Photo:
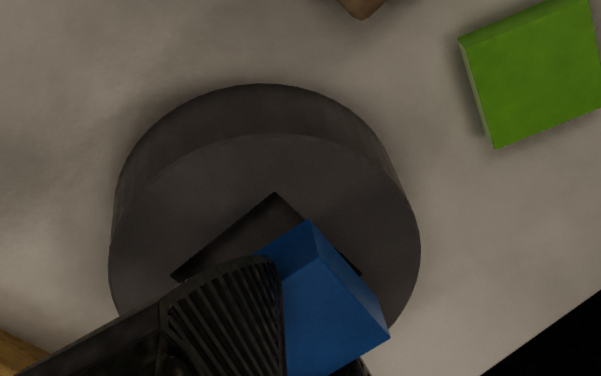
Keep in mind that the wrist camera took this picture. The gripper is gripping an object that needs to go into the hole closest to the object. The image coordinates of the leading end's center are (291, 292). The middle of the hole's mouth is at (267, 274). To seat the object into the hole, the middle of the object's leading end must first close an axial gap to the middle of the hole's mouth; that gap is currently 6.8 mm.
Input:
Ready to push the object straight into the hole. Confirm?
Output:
No. Turn the object 6 degrees counterclockwise, as seen from its back end. Move the object 3.9 mm left. Then guide it straight in.
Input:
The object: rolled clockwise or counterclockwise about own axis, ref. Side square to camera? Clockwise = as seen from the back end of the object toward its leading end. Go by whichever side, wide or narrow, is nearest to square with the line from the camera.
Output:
counterclockwise
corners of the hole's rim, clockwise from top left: (168, 275), (274, 190), (363, 274), (261, 348)
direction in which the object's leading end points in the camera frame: [-0.13, -0.57, 0.81]
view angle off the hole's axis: 37 degrees
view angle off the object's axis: 39 degrees
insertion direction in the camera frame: [-0.12, -0.57, 0.81]
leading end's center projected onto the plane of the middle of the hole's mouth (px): (287, 270)
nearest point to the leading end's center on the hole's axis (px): (271, 296)
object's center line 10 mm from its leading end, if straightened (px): (298, 326)
